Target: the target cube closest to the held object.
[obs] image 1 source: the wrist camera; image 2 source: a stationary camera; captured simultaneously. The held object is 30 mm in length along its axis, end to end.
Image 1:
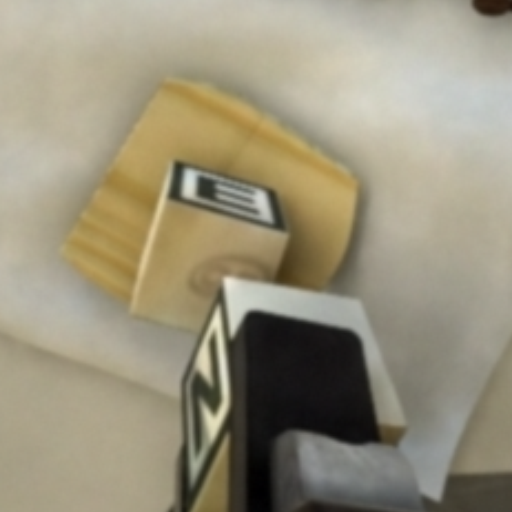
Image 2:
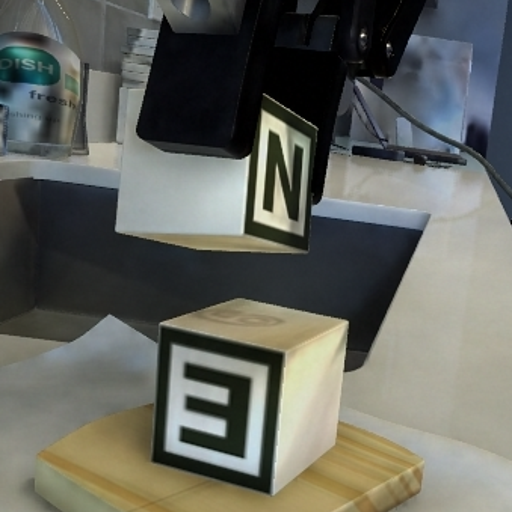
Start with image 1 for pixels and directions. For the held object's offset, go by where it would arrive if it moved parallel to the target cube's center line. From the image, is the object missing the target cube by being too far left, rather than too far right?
No
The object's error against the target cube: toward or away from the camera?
Away
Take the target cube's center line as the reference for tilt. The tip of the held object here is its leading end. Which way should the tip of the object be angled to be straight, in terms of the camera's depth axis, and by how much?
Away from the camera, 16°
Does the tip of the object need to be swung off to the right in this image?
Yes.
